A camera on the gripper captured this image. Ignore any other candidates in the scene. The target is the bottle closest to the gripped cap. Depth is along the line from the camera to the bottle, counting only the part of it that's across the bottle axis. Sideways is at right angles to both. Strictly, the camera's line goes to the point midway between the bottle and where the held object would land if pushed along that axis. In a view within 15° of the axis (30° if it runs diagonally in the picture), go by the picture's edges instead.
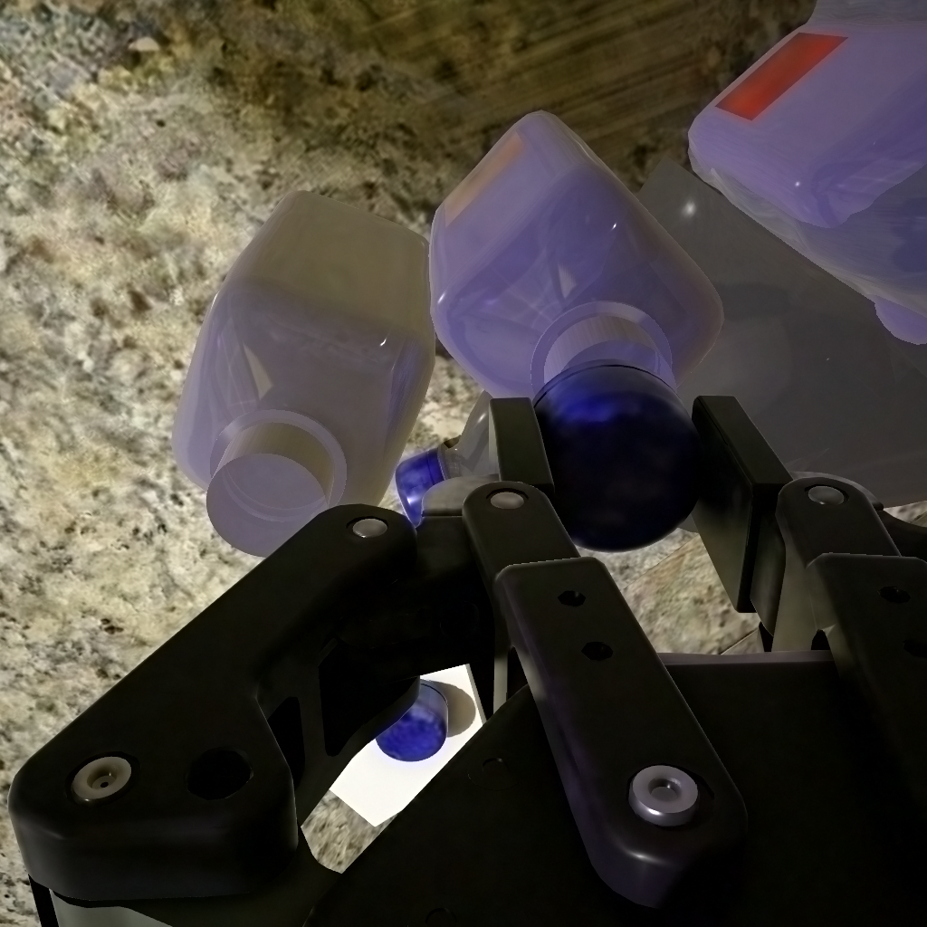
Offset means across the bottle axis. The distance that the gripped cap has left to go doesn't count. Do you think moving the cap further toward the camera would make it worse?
Yes
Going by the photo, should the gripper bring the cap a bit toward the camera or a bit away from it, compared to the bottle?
A bit away from the camera, 4 mm.
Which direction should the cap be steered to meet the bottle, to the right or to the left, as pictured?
It should be steered to the right.
